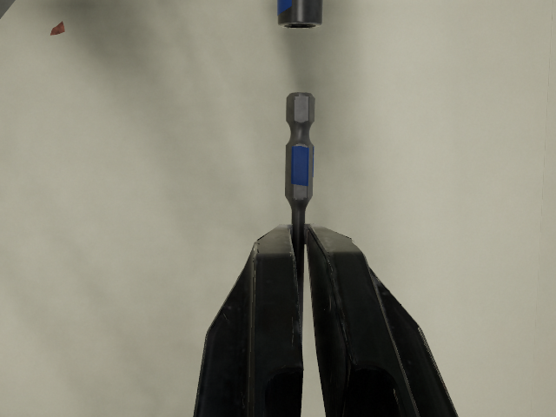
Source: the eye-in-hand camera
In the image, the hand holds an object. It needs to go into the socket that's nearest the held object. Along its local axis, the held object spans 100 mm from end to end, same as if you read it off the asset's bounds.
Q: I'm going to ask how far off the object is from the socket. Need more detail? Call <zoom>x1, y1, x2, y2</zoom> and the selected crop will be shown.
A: <zoom>140, 10, 370, 240</zoom>
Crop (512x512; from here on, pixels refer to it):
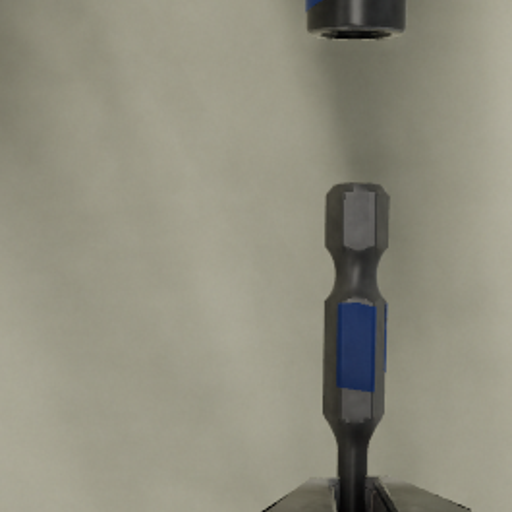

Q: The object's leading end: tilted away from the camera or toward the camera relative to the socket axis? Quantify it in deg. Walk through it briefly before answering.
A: Leading end at [357, 185]
30 mm back along its center line: [352, 453]
If it were straight, that would be at [353, 444]
The difference has a component of 11.8 px toward the camera
At about 2.64 px/mm, that's 11.8 / 2.64 = 4.5 mm
Its tail end leans asin(4.5 / 30) = 9° that way, so its leading end points away from the camera
=> Away, 9 degrees

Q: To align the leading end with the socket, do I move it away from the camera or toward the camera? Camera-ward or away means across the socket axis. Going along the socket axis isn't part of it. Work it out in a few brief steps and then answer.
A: Leading end at [357, 185], socket at [356, 35]
Gap along the axis ≈ 14.9 mm
Pushed straight in, it lands at [360, 38]
Its miss has a component of 3.1 px away from the camera
Scale that way ≈ 1.11 px/mm
Offset = 3.1 / 1.11 = 2.8 mm
=> Toward
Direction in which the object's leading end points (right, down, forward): [0.01, -0.99, -0.16]
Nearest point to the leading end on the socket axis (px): [353, 186]
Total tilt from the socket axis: 9 degrees
